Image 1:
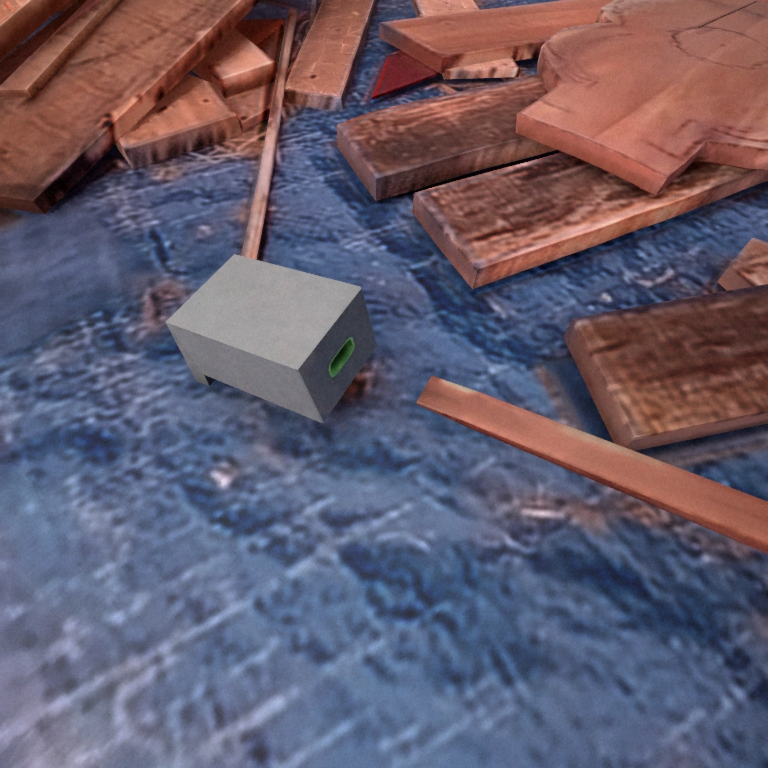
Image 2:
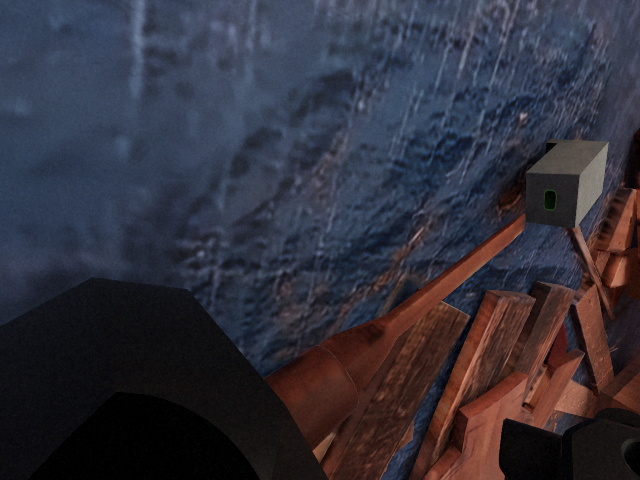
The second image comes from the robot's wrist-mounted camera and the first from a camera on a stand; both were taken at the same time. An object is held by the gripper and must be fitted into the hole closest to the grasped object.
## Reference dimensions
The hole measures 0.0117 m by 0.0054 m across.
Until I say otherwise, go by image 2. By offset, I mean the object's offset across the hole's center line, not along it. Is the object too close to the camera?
No.

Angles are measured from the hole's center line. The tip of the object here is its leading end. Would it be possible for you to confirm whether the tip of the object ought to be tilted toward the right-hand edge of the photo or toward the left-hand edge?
It ought to be tilted toward the left-hand edge.

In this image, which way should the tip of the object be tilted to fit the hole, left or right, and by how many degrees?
Left, 7 degrees

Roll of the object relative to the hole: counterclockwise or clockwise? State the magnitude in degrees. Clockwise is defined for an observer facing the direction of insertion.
Clockwise, 1 degree

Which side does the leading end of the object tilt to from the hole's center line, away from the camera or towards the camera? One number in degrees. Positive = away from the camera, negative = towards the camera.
-5

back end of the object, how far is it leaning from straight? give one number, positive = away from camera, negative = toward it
+5°

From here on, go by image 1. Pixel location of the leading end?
(423, 389)

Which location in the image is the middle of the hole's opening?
(341, 357)

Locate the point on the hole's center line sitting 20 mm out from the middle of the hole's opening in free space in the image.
(401, 376)

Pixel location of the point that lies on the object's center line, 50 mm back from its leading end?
(605, 464)

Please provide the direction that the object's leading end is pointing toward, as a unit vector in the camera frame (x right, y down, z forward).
[-0.88, -0.37, 0.29]

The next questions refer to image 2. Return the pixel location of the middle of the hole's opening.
(549, 200)

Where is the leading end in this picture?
(524, 221)

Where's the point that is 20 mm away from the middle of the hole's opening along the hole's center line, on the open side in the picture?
(536, 215)

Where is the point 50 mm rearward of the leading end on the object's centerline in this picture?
(465, 266)

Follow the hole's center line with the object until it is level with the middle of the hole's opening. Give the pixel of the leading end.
(542, 200)

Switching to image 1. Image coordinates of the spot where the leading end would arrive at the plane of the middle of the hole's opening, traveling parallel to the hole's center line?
(345, 362)
